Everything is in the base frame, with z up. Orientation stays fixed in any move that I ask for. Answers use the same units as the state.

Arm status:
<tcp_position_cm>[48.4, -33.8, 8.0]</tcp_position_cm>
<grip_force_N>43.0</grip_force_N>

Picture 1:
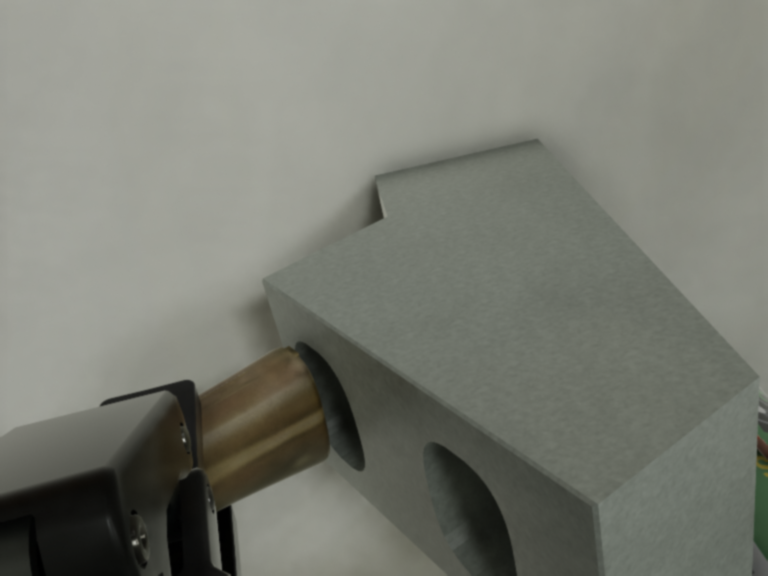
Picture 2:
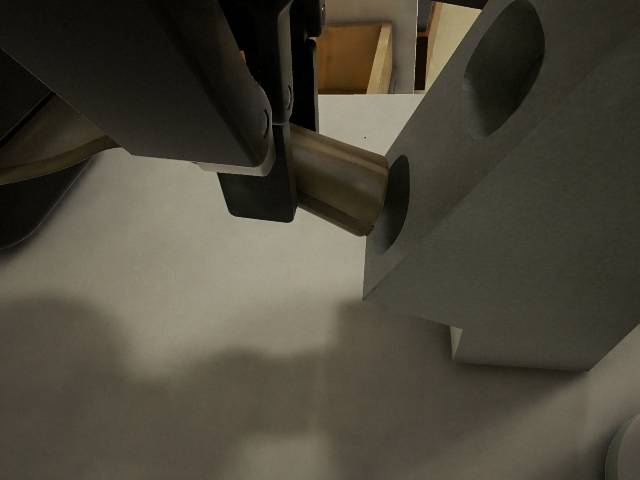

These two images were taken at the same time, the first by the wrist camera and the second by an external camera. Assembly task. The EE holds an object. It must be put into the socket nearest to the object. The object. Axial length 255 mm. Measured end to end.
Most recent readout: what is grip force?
43.0 N
